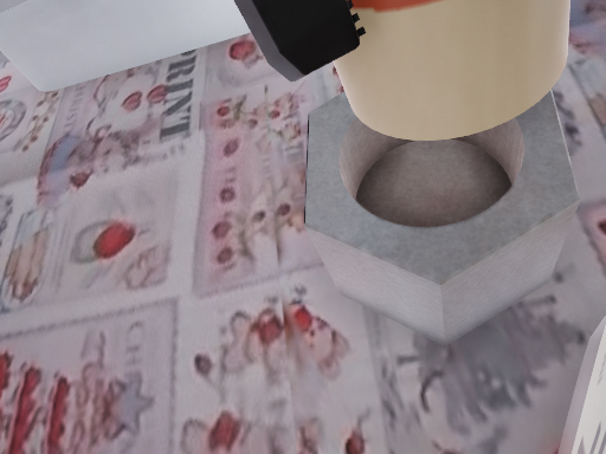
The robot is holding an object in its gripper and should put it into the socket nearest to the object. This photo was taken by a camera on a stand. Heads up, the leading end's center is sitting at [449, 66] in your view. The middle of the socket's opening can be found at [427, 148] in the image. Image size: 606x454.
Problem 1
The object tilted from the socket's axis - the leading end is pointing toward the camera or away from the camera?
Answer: toward
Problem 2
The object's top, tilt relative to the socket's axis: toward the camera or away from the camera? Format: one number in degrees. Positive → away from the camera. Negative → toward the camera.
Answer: 9
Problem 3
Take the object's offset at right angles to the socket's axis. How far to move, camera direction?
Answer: 4 mm away from the camera.
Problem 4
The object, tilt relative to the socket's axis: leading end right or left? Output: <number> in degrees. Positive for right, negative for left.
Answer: 6
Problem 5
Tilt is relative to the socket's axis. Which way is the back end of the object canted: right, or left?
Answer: It's canted left.
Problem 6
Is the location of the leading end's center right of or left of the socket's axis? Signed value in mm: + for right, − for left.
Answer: 4
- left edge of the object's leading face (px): [348, 88]
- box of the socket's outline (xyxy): [338, 81, 524, 227]
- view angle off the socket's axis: 37°
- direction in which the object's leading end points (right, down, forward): [0.35, 0.60, 0.72]
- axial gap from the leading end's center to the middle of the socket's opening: 24 mm
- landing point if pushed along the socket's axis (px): [451, 164]
